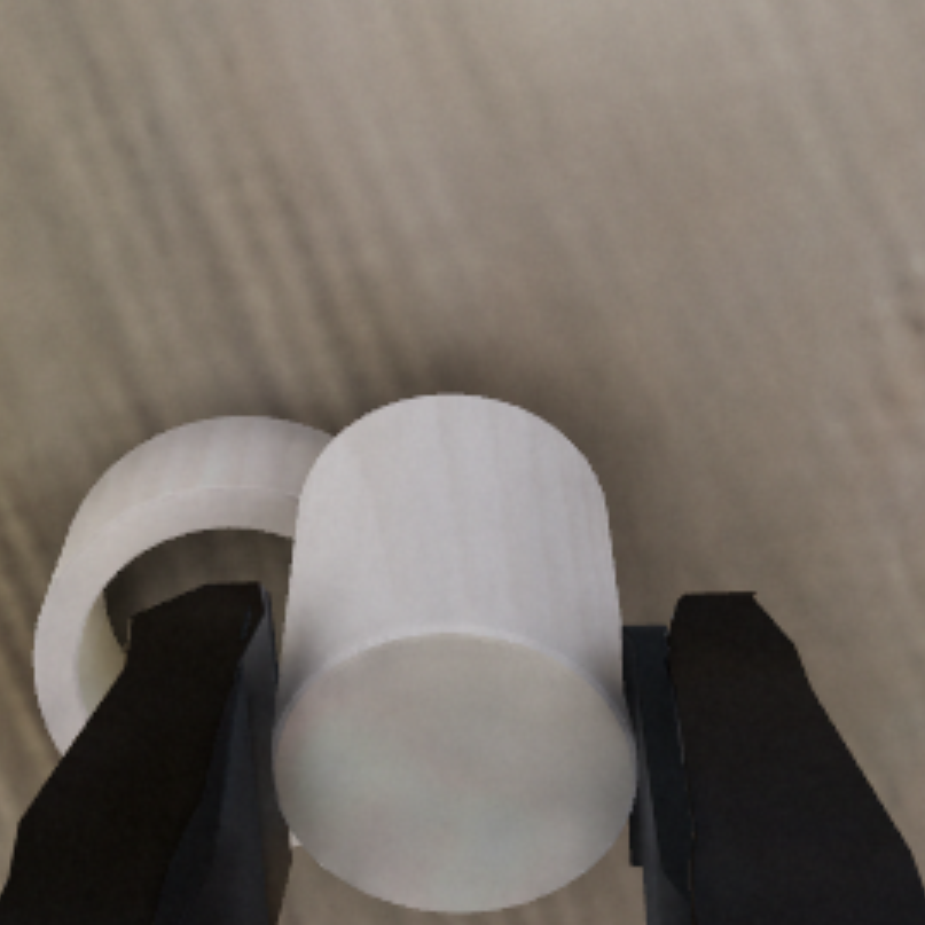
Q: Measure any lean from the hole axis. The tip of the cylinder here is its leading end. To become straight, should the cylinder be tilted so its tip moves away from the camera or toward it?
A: It should be tilted so its tip moves away from the camera.

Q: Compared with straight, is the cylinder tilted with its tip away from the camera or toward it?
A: It's tilted with its tip toward the camera.

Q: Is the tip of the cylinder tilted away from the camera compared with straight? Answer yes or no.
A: no

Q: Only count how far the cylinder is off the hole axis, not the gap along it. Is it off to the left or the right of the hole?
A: right

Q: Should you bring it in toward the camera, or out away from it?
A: Out away from it

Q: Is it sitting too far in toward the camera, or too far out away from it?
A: Too far in toward the camera

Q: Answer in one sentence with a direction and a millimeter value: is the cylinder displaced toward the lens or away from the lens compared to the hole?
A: It is displaced 22.2 mm toward the lens.
